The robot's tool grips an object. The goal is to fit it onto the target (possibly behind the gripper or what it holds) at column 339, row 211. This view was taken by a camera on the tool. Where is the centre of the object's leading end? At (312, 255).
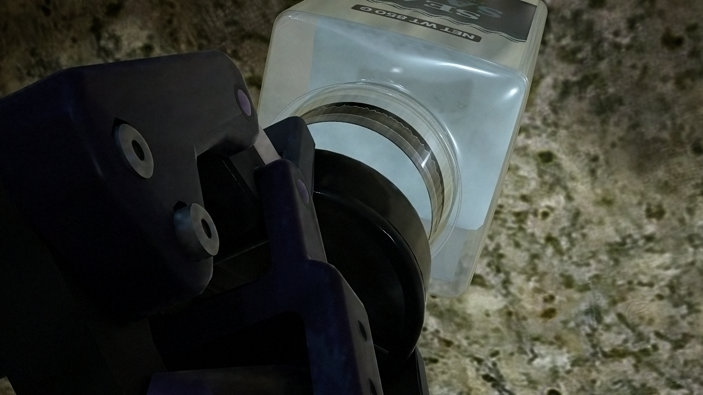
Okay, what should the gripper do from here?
Tilt the object's rear end 5° left and 5° up in the image, pivoting on its leading end. Move the object 2 mm right and 4 mm up in the image. Then push it straight on.
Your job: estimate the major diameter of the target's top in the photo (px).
197
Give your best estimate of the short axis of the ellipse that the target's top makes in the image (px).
174
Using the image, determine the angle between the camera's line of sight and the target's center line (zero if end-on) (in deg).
28
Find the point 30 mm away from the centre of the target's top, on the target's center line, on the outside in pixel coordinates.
(302, 264)
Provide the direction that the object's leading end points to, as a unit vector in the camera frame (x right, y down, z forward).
[0.16, -0.45, 0.88]
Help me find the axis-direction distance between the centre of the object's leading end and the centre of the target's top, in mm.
17
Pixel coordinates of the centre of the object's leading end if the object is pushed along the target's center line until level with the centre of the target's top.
(332, 225)
